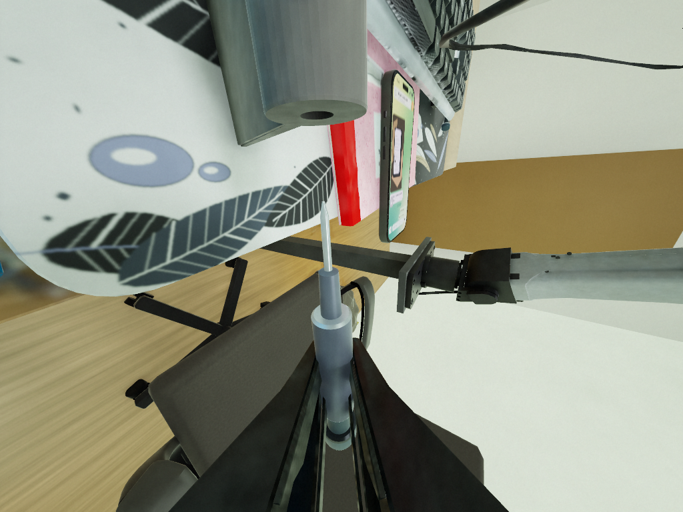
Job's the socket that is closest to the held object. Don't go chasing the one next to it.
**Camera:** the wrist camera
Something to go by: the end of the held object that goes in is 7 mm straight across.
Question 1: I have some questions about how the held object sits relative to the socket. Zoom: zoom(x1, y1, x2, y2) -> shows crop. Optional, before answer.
zoom(210, 90, 480, 360)
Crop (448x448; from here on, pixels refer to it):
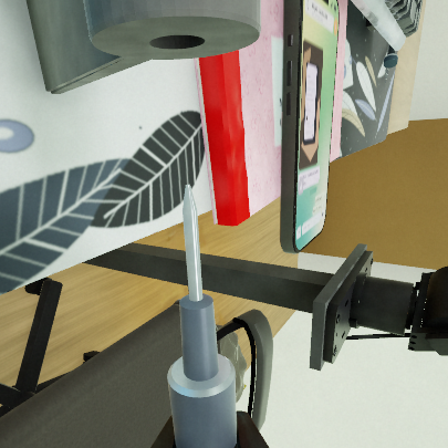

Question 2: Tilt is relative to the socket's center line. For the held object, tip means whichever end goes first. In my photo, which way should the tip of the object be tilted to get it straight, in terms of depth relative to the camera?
Away from the camera

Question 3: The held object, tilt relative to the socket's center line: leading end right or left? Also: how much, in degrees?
Right, 1°

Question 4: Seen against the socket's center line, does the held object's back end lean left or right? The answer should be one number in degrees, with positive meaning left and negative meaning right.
+1

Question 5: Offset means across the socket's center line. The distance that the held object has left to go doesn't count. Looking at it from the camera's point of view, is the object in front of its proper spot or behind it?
front

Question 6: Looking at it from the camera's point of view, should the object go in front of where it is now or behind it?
behind
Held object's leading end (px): [187, 184]
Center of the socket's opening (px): [177, 42]
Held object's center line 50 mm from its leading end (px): [204, 420]
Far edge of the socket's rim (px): [177, 49]
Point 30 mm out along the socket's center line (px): [195, 248]
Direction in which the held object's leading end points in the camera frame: [-0.04, -0.91, -0.41]
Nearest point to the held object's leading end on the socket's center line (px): [189, 183]
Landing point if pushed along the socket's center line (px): [175, 39]
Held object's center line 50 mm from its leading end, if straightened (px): [209, 426]
